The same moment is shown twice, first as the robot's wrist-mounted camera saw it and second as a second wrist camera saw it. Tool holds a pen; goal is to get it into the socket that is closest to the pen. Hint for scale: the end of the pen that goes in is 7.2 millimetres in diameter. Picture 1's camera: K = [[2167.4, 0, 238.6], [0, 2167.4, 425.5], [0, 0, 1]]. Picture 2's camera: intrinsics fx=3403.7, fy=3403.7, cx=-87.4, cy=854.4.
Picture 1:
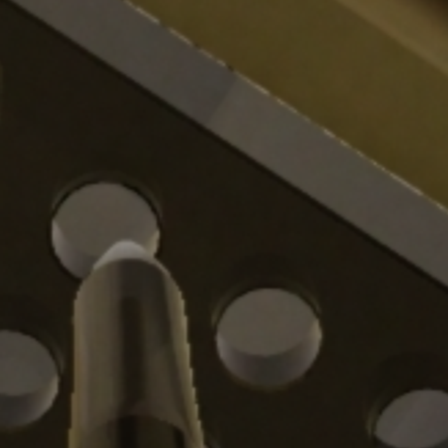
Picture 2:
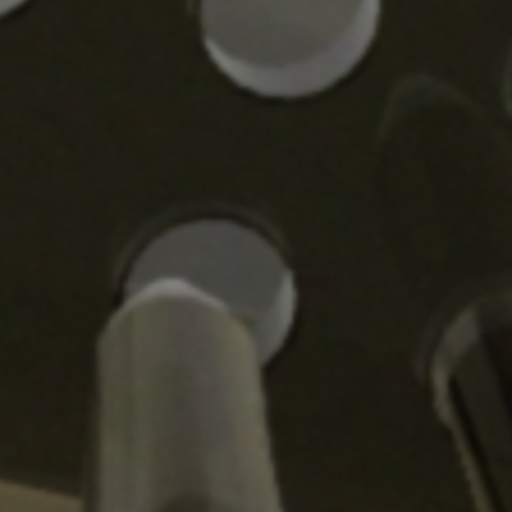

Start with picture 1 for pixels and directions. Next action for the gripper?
Shift the pen 2.2 mm left and 1.5 mm towards the camera. Then push it straight in.
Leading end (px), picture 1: (126, 255)
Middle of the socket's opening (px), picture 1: (105, 235)
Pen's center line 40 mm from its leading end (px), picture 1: (133, 404)
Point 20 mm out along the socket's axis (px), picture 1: (102, 295)
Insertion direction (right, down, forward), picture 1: [-0.04, -0.37, 0.93]
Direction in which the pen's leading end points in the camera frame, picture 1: [-0.06, -0.39, 0.92]
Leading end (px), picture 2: (169, 303)
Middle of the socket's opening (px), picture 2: (208, 305)
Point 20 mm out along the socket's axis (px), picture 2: (226, 405)
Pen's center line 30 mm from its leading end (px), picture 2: (177, 455)
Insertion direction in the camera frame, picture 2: [0.03, -0.44, 0.90]
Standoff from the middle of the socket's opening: 2.0 mm
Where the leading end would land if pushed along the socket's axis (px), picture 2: (168, 294)
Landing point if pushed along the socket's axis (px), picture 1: (126, 249)
